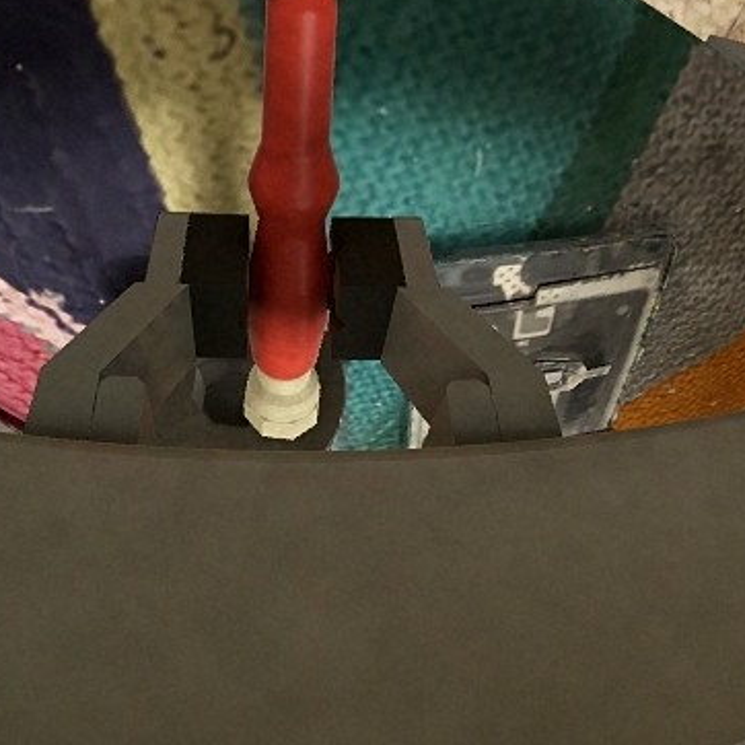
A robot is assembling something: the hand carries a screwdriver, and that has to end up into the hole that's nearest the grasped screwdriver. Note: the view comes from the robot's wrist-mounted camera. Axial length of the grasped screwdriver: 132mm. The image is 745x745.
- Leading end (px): [281, 409]
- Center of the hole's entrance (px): [234, 386]
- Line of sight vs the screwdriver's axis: 33°
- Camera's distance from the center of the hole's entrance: 14.8 cm
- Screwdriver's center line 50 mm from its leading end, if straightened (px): [282, 331]
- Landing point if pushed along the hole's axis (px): [281, 414]
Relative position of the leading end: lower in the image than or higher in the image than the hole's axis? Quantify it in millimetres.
Lower, 6.3 mm
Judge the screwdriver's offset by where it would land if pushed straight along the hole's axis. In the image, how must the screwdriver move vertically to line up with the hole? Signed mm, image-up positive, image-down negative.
+6.3 mm
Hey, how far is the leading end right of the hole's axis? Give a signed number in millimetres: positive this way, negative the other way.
+10.3
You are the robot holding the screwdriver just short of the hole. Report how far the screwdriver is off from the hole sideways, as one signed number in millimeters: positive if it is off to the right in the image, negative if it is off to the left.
+10.3 mm
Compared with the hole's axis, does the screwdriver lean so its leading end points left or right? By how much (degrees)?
Left, 2°
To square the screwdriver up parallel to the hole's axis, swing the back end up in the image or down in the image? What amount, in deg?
Down, 20°
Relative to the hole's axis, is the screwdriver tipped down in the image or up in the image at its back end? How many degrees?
Up, 20°
